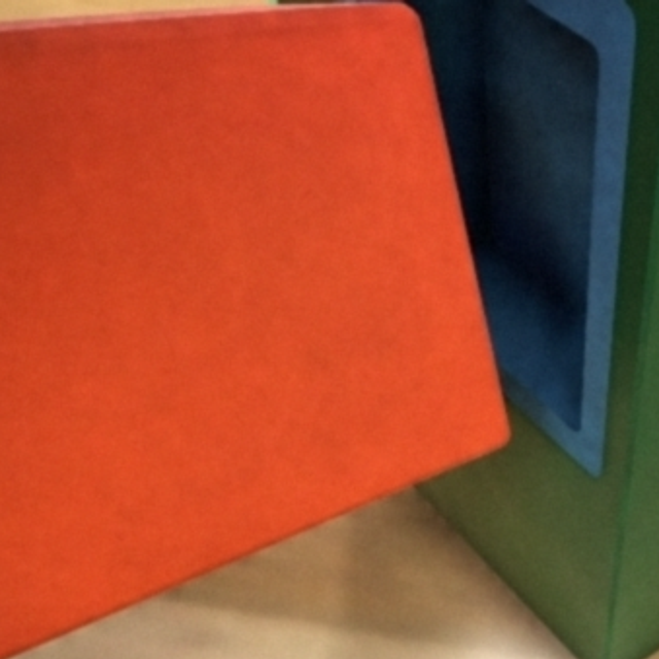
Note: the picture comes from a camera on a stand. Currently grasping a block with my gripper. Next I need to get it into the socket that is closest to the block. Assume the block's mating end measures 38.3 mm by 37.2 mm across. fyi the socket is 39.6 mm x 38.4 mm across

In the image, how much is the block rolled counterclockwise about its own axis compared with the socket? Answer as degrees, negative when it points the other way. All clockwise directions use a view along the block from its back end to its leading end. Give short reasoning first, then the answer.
Across its leading end, its midline runs from (321, 2) to (429, 396)
Matched to the socket, that would run from (356, 16) to (400, 375)
So it's rolled about 19° counterclockwise
Final answer: +19
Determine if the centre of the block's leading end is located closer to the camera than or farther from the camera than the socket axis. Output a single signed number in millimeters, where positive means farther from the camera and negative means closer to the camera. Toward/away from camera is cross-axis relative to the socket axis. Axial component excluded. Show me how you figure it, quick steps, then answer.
Leading end at (382, 224), socket at (470, 185)
Gap along the axis ≈ 7.7 mm
Pushed straight in, it lands at (447, 208)
Its miss has a component of 28.6 px farther from the camera
Scale that way ≈ 4.47 px/mm
Offset = 28.6 / 4.47 = 6.4 mm
Final answer: +6.4
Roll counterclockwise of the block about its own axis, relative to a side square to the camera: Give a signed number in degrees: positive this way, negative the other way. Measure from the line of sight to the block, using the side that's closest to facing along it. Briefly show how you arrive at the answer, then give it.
Across its leading end, its midline runs from (321, 2) to (429, 396)
Square to the camera, that would run from (303, 9) to (446, 402)
So it's rolled about 13° clockwise
Final answer: -13
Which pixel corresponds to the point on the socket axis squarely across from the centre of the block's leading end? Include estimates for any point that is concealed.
(401, 201)
